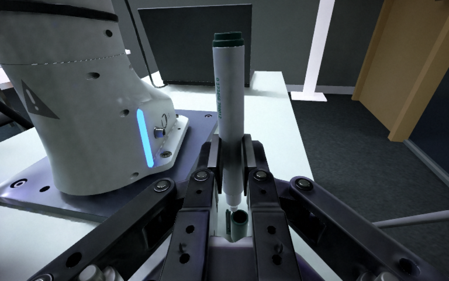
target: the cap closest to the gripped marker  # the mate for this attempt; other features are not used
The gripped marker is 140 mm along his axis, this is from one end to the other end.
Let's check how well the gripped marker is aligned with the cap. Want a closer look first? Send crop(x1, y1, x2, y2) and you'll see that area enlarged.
crop(190, 160, 290, 260)
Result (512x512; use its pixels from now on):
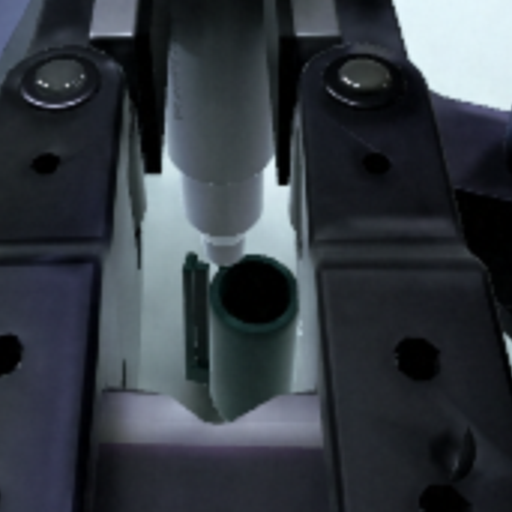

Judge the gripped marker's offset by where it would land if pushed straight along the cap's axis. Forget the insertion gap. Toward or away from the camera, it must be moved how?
Away from the camera

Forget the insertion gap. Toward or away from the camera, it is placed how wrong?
Too much toward the camera

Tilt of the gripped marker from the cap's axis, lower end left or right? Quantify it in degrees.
Right, 1 degree

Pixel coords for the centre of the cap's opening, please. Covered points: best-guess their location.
(255, 291)

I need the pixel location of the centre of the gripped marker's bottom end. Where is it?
(224, 264)

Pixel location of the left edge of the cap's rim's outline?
(218, 290)

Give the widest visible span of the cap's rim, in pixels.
73 px

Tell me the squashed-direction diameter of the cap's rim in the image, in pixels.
64 px

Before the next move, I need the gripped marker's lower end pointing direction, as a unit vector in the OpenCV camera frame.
[0.05, 0.85, 0.52]

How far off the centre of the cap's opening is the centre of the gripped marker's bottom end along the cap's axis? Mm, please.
16.5 mm

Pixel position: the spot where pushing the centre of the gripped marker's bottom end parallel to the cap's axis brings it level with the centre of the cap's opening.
(225, 321)

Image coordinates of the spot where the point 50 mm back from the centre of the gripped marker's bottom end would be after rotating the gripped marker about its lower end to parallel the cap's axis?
(222, 47)

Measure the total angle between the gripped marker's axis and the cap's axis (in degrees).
1 degree
